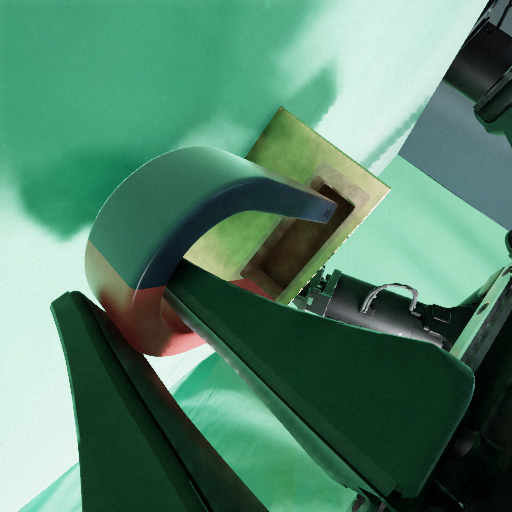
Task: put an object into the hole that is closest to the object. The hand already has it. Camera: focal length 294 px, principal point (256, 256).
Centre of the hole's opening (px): (293, 242)
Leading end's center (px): (284, 253)
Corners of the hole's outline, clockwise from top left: (317, 174), (357, 205), (271, 304), (238, 274)
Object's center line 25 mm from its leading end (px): (252, 254)
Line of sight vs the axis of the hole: 13°
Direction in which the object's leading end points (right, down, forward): [0.55, -0.03, 0.83]
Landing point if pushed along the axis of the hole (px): (289, 251)
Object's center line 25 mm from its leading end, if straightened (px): (267, 259)
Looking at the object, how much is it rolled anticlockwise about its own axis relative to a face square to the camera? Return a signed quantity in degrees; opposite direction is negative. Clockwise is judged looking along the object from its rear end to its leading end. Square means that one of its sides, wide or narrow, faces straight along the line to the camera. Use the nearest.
-36
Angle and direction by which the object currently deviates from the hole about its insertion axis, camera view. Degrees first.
8° counterclockwise
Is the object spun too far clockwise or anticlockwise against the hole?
anticlockwise
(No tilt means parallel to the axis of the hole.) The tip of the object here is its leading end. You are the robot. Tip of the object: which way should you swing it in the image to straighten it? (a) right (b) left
b
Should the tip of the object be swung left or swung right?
It should be swung left.
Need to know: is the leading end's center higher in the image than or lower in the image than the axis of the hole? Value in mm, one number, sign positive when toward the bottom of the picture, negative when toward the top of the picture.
+4.2
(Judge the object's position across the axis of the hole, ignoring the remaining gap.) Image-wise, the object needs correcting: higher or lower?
Higher
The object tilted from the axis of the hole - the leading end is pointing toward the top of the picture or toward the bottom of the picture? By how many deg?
Down, 3°
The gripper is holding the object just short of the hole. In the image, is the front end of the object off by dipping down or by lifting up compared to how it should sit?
down
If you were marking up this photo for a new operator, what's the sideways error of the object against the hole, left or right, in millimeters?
Left, 2.0 mm
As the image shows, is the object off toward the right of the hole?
No
